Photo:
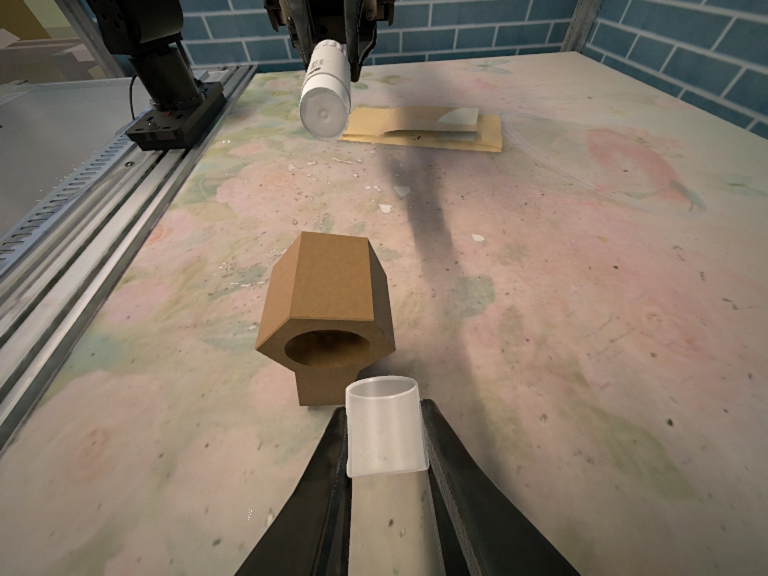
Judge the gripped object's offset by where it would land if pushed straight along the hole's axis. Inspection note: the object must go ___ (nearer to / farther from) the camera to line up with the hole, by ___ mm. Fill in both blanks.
Nearer to, 4 mm
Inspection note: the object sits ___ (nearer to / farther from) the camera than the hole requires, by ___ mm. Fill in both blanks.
Farther from, 4 mm
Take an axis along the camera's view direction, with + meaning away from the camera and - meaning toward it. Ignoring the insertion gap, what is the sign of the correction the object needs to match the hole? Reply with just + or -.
-
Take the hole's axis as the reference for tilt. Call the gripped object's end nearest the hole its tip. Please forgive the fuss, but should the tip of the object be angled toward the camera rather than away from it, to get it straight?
No
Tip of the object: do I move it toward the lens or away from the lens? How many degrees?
Away from the lens, 2°
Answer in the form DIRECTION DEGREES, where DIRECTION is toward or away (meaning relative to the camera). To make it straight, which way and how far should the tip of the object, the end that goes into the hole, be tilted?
away 2
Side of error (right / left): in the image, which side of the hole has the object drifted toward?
Right
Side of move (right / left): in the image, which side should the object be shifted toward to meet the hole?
Left
